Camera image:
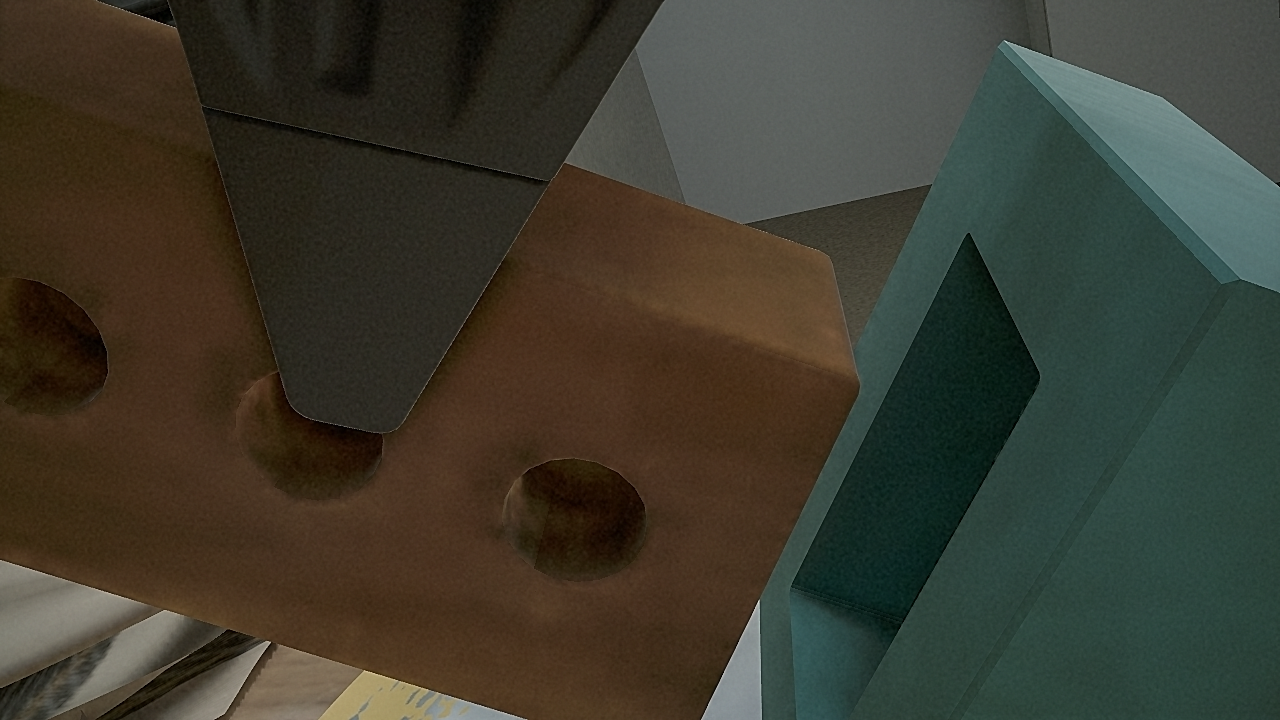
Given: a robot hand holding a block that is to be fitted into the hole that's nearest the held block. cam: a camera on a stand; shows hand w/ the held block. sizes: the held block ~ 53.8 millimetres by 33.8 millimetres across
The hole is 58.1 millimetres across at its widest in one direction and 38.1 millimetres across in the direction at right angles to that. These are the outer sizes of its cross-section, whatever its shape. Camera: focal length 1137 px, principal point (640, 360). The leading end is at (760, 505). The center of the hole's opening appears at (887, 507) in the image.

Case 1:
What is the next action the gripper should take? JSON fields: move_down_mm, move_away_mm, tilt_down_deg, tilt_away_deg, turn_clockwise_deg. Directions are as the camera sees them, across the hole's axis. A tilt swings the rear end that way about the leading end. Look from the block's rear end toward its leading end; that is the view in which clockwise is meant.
{"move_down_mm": -4.3, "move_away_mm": -3.1, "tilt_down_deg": 0, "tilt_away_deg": 0, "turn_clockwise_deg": 1}
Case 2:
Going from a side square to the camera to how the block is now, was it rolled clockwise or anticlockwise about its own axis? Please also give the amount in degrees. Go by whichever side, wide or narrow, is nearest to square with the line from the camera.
Clockwise, 31°
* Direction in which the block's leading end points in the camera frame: [0.95, 0.32, 0.08]
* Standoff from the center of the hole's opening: 14 mm
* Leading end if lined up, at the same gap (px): (776, 472)
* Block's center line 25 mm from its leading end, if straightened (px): (559, 440)
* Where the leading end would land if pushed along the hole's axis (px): (868, 540)
